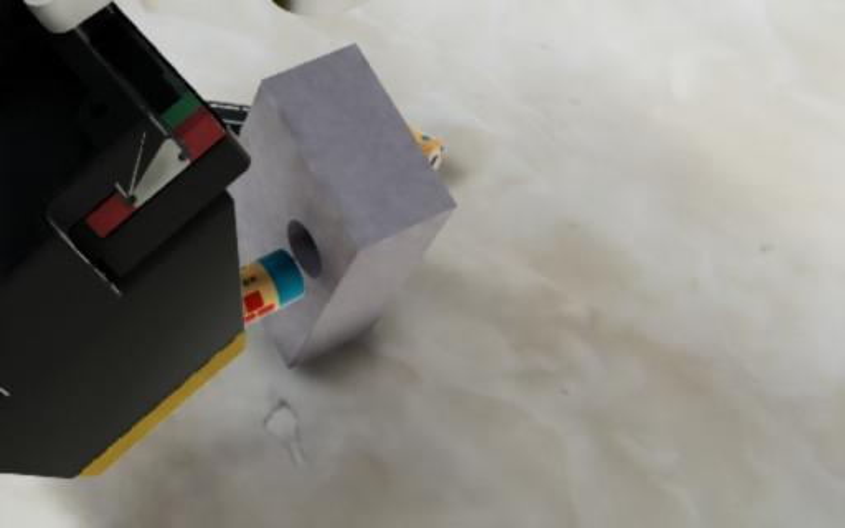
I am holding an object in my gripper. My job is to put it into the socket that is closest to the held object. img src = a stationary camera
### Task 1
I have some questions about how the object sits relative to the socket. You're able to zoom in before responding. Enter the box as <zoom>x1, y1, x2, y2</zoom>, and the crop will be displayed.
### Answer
<zoom>190, 180, 360, 350</zoom>
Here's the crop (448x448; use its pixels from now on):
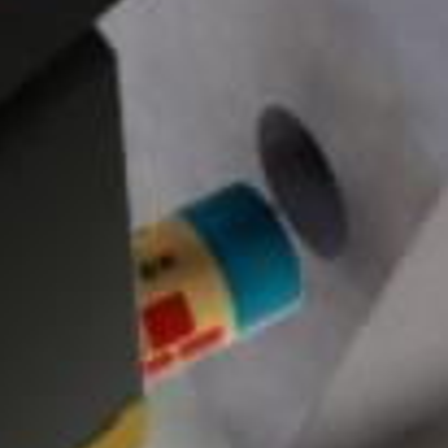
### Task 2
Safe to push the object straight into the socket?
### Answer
Not yet. Swing the object's tail end 3 deg to the near side, pivoting on its leading end. Shift the object 3.0 mm toward the top of the picture and 1.1 mm to the far side. Then push it straight in.
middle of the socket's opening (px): [301, 183]
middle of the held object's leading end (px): [275, 240]
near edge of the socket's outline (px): [331, 169]
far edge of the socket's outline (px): [273, 196]
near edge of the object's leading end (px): [295, 231]
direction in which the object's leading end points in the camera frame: [0.83, -0.41, 0.38]
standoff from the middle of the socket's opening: 4.2 mm
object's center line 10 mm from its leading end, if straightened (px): [154, 295]
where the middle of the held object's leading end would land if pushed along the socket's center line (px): [324, 218]
